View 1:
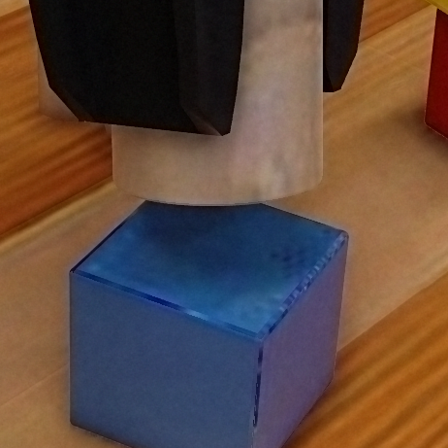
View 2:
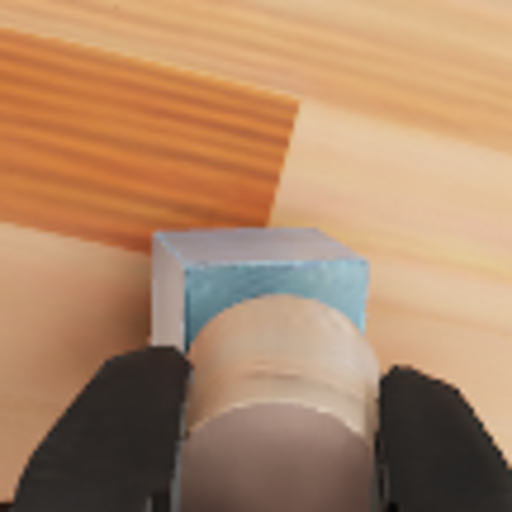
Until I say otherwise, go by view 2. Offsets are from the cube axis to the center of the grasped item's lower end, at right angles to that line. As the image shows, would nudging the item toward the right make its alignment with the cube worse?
No
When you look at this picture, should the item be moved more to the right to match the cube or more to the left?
right
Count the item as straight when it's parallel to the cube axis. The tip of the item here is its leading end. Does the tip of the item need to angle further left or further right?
Further left
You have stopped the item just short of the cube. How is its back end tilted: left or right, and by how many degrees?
Left, 16°
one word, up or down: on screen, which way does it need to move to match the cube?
up
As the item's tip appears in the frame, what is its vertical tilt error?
Tip tilted up
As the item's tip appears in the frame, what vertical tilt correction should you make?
Tip tilted down
